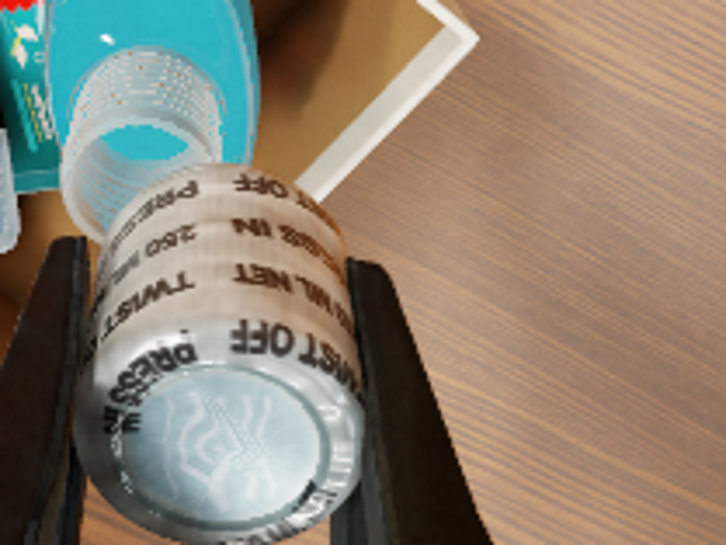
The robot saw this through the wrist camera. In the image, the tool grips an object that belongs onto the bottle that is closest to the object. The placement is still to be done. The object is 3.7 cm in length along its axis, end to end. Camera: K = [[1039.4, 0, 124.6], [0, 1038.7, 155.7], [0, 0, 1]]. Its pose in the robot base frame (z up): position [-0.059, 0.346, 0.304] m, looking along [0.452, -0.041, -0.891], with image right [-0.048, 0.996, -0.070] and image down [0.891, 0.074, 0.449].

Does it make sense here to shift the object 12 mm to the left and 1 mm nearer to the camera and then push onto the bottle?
Yes. It's already straight, so go ahead.
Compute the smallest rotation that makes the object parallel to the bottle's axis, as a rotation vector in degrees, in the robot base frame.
[-2, -1, 0]
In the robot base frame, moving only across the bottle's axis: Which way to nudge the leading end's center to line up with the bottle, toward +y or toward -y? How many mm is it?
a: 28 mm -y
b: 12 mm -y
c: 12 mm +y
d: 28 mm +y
b
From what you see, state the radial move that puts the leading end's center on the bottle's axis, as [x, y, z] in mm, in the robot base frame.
[-0.7, -12.4, 0.0]
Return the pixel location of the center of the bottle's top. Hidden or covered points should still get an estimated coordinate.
(139, 187)
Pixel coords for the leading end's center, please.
(223, 259)
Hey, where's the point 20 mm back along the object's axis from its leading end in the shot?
(220, 351)
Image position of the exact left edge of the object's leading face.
(107, 251)
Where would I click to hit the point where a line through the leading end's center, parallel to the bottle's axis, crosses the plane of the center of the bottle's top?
(221, 198)
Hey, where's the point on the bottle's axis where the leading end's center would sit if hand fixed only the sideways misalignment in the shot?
(131, 247)
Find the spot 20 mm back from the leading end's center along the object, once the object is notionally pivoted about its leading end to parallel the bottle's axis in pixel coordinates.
(225, 350)
